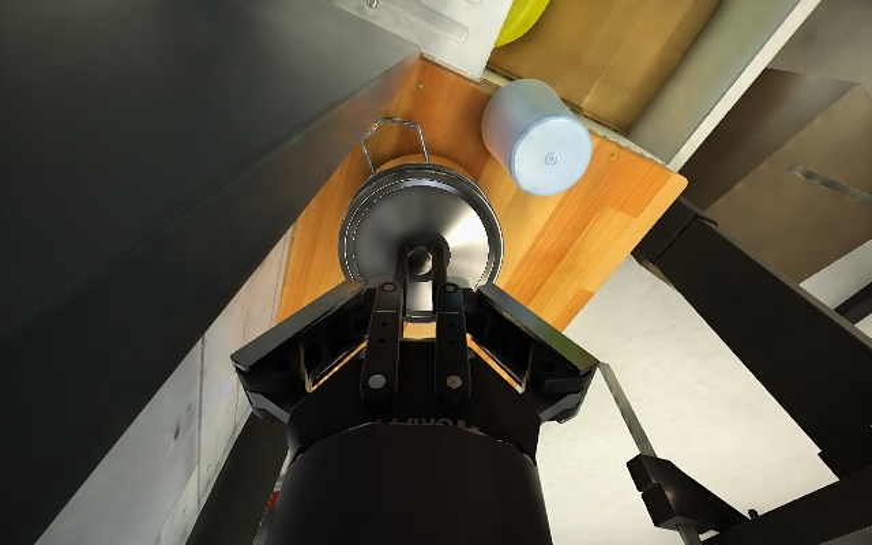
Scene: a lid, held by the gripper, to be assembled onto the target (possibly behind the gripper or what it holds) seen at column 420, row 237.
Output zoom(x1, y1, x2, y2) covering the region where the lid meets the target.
zoom(260, 0, 570, 310)
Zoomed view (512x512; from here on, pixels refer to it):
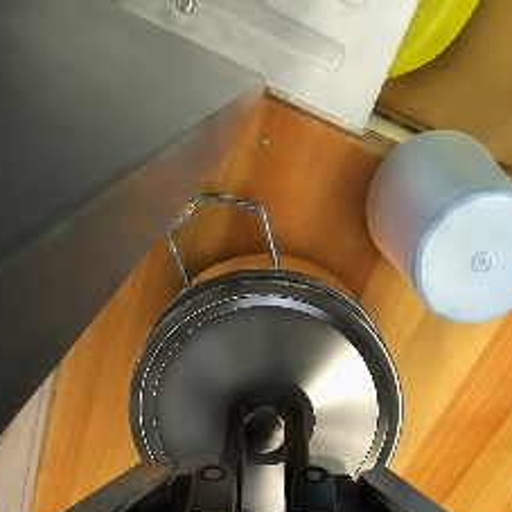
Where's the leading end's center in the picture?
(266, 417)
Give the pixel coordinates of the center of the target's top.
(266, 391)
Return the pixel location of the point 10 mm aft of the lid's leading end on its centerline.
(265, 428)
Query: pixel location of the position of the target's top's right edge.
(391, 396)
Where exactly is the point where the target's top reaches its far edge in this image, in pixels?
(262, 488)
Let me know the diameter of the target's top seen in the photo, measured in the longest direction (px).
254
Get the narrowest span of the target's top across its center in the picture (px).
218
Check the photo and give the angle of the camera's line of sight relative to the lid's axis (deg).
23
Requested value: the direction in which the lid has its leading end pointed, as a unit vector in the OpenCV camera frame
[-0.01, -0.44, 0.90]
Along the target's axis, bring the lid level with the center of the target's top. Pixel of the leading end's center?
(267, 392)
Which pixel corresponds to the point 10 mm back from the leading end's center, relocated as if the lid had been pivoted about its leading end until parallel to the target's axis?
(265, 432)
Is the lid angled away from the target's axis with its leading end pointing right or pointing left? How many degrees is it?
1° right
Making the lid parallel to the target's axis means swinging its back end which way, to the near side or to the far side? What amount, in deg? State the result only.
10° to the far side
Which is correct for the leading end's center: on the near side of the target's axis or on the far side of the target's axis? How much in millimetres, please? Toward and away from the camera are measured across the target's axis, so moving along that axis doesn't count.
0.3 mm to the far side
